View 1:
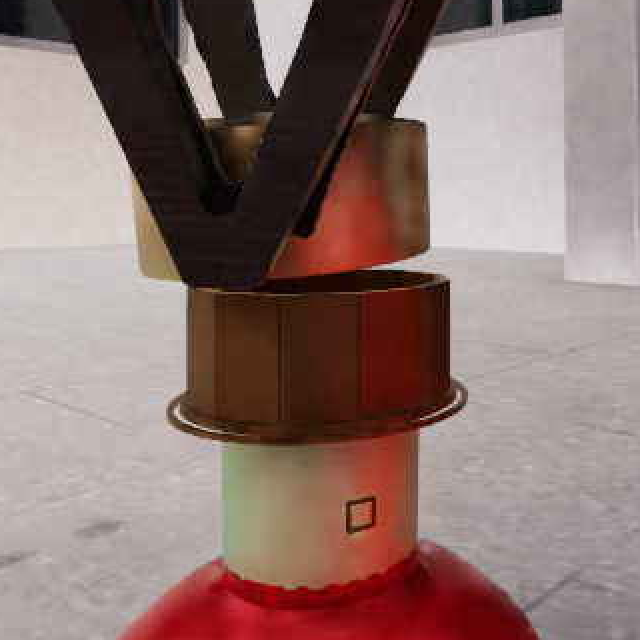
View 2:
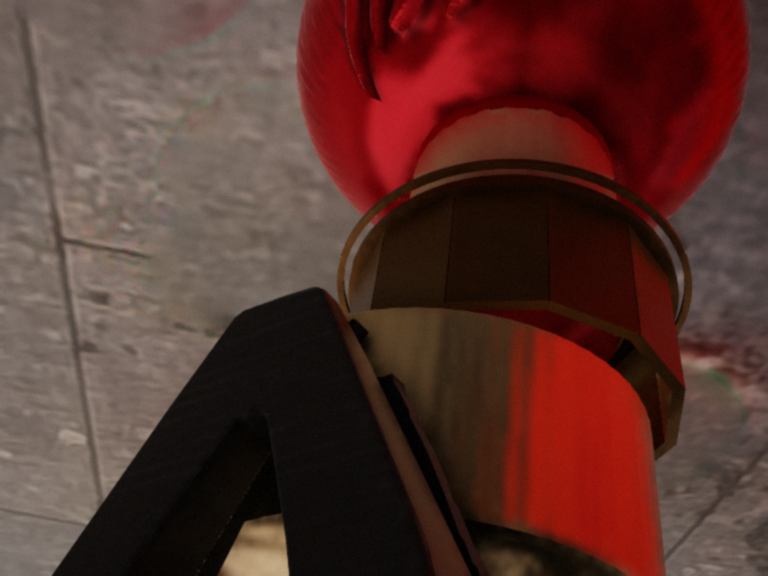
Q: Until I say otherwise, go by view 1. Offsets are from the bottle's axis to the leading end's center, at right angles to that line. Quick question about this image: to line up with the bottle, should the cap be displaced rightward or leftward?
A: It should be displaced rightward.
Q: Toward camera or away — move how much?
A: 5.3 mm toward the camera.
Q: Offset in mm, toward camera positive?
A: -5.3 mm
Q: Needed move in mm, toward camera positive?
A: 5.3 mm
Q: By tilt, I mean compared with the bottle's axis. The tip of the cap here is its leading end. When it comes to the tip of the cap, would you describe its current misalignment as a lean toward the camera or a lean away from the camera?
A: Away
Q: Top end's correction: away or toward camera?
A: away
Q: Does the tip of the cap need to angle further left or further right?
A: Further left
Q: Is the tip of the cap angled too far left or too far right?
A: Too far right
